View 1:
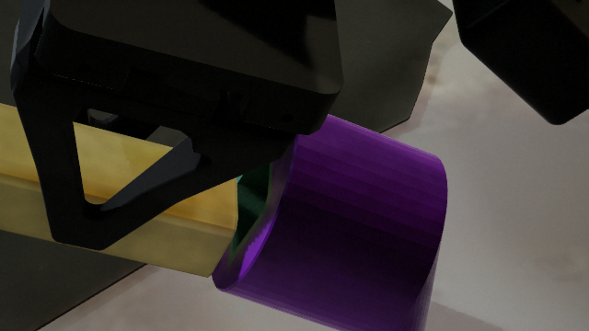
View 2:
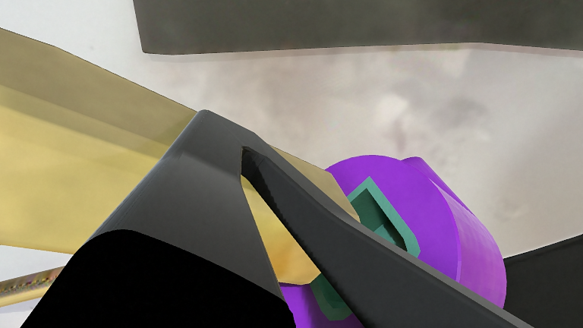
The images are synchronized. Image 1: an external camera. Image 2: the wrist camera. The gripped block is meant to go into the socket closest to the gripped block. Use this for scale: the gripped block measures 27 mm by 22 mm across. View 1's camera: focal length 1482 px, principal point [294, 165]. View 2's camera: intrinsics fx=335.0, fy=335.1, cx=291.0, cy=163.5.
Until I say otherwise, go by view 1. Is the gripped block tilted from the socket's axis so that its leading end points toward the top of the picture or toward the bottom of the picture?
up
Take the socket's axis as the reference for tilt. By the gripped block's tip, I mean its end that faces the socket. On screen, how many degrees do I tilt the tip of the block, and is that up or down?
5°, down
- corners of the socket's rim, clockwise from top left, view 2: [301, 246], [366, 187], [414, 253], [333, 316]
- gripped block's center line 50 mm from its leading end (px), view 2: [149, 182]
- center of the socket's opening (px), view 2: [350, 249]
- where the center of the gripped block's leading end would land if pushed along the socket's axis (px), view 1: [238, 222]
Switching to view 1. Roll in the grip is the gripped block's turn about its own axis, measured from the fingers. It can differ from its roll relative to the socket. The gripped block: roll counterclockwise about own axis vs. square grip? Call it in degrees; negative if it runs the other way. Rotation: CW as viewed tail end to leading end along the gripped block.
-1
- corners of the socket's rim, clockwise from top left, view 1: [271, 132], [267, 204], [231, 255], [237, 183]
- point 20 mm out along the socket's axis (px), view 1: [186, 170]
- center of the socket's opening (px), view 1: [251, 193]
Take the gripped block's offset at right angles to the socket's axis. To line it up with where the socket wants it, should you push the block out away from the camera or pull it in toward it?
Pull in
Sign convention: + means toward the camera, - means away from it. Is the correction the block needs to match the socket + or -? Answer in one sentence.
The correction is +.
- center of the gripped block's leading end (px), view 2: [318, 231]
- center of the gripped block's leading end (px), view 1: [224, 217]
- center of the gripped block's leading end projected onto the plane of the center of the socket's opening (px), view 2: [327, 234]
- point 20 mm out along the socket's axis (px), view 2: [305, 235]
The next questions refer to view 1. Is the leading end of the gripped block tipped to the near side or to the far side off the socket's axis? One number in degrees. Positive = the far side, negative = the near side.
+1
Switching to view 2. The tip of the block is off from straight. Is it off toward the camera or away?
toward
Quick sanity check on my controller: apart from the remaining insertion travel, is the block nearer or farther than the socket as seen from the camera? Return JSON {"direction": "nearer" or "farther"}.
{"direction": "farther"}
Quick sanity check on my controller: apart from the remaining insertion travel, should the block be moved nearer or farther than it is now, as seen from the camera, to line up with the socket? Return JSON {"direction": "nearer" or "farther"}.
{"direction": "nearer"}
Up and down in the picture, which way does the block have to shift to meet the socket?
Down
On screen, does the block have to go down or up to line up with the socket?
Down
